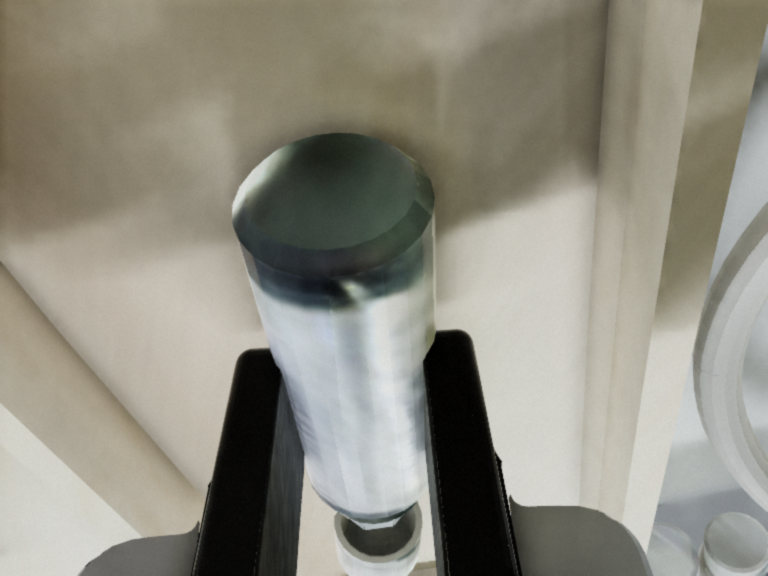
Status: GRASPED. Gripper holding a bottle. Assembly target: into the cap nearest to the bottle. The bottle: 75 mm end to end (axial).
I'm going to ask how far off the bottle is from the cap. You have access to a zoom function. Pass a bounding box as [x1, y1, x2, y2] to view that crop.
[200, 276, 500, 576]
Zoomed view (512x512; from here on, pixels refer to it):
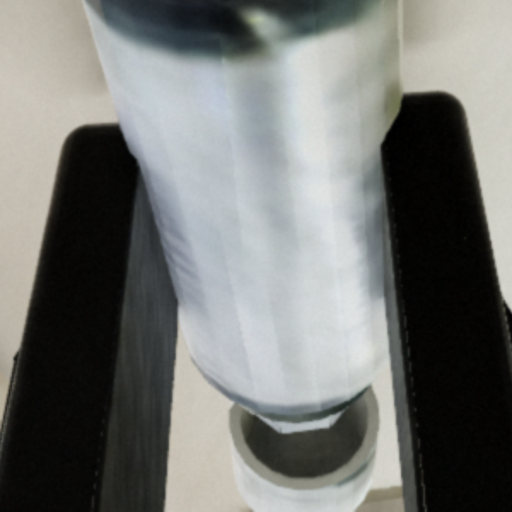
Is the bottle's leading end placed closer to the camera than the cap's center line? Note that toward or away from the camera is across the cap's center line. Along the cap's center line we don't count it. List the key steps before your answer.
Leading end at (299, 373), cap at (304, 415)
Gap along the axis ≈ 15.2 mm
Pushed straight in, it lands at (299, 434)
Its miss has a component of 18.7 px closer to the camera
Scale that way ≈ 8.27 px/mm
Offset = 18.7 / 8.27 = 2.3 mm
=> yes
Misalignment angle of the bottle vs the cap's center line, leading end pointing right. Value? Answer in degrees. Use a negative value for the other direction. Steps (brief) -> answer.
Leading end at (299, 373)
50 mm back along its center line: (253, 88)
If it were straight, that would be at (299, 75)
The difference has a component of 45.7 px left
At about 13.01 px/mm, that's 45.7 / 13.01 = 3.5 mm
Its rear end leans asin(3.5 / 50) = 4° that way, so its leading end points right
=> +4
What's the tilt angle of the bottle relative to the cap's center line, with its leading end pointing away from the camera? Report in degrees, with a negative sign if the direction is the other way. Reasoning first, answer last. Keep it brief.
Leading end at (299, 373)
50 mm back along its center line: (253, 88)
If it were straight, that would be at (299, 75)
The difference has a component of 12.5 px closer to the camera
At about 10.12 px/mm, that's 12.5 / 10.12 = 1.2 mm
Its rear end leans asin(1.2 / 50) = 1° that way, so its leading end points farther from the camera
=> +1
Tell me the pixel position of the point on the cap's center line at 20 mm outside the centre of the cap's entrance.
(304, 332)
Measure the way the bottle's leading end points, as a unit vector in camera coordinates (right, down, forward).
[0.06, 0.65, 0.76]
